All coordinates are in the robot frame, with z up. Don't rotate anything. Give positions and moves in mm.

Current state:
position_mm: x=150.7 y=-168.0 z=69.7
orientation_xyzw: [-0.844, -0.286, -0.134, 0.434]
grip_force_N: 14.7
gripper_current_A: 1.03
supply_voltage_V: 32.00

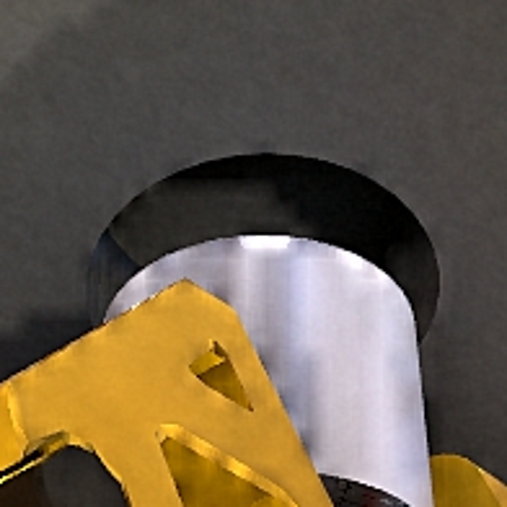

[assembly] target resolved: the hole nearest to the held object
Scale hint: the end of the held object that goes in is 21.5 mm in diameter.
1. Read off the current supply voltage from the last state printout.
32.00 V
